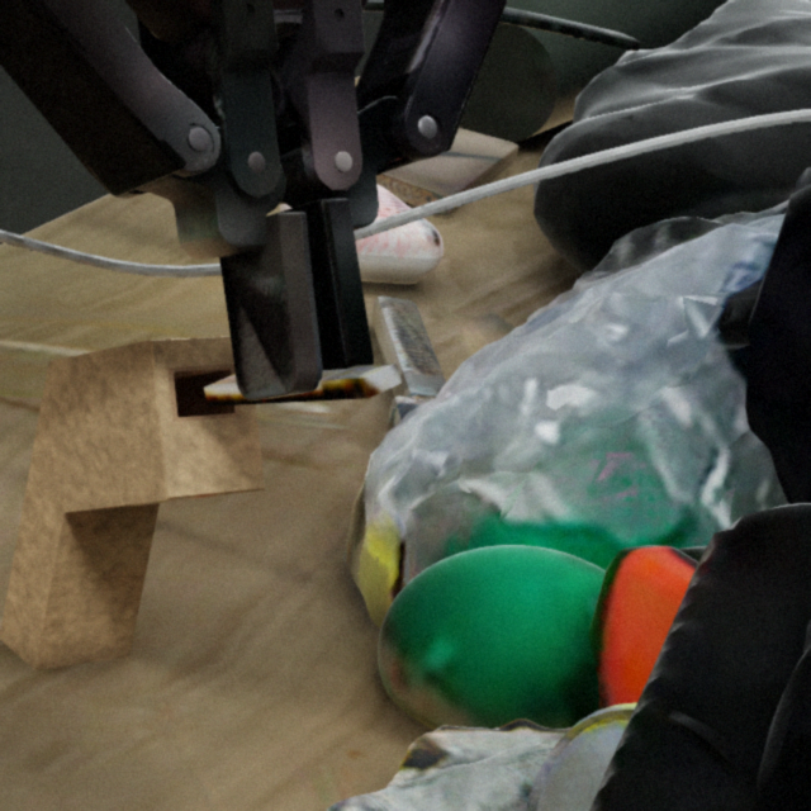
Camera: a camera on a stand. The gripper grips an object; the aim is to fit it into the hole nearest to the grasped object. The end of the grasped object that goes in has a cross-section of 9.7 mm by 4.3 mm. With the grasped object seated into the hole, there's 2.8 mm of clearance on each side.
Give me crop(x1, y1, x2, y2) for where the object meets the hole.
crop(140, 320, 270, 450)
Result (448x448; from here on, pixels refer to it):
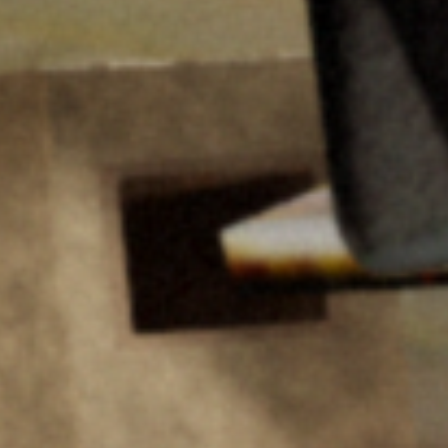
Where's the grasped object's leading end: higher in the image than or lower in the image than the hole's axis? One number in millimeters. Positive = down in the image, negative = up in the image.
0.1
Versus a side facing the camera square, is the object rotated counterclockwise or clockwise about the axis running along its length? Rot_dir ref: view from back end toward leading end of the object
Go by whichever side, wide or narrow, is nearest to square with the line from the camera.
Counterclockwise
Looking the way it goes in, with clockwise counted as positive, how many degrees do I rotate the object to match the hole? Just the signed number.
+15.6
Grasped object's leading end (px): [278, 240]
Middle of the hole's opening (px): [223, 249]
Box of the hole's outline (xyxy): [116, 165, 329, 335]
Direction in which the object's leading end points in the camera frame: [-0.62, 0.03, 0.78]
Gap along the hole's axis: 5.7 mm
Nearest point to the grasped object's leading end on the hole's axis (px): [276, 240]
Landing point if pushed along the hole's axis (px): [225, 250]
